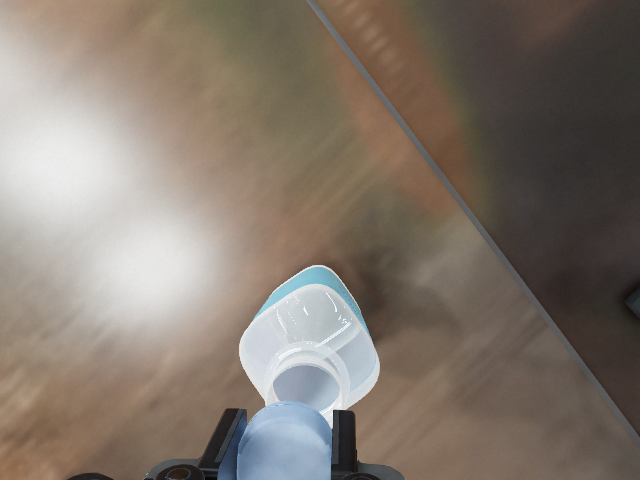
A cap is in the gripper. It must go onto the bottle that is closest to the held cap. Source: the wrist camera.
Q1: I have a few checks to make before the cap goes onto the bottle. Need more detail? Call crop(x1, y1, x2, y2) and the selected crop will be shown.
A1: crop(220, 290, 410, 480)
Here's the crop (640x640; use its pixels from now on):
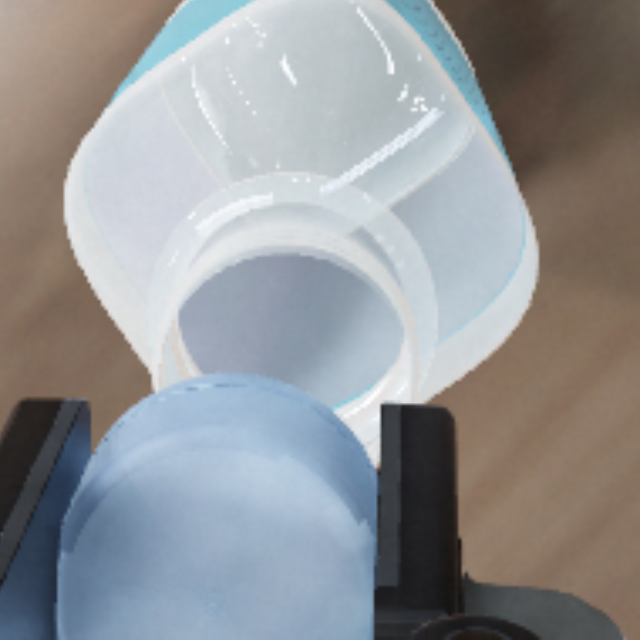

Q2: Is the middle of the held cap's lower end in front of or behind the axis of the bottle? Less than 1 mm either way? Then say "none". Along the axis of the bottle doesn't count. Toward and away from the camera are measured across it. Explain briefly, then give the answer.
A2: Leading end at (231, 529), bottle at (285, 375)
Gap along the axis ≈ 4.1 mm
Pushed straight on, it lands at (235, 510)
Its miss has a component of 140.6 px away from the viewer
Scale that way ≈ 9.76 px/mm
Offset = 140.6 / 9.76 = 14.4 mm
Answer: Behind

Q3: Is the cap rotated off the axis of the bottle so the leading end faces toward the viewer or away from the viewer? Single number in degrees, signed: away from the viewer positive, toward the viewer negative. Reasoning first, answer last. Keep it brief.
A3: If it were straight, the cap would be seen about 26° from end-on
It's seen about 23° from end-on
Its tail end leans 26 - 23 = 3° toward the viewer, so its leading end points away from the viewer
Answer: 3

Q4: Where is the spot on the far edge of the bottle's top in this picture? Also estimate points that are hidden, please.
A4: (267, 505)

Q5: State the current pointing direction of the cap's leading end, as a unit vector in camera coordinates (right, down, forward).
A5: [0.03, 0.02, 1.00]

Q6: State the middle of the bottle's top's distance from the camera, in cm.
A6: 17.1 cm

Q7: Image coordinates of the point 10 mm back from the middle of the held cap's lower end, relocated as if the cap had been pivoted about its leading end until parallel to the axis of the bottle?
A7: (223, 581)
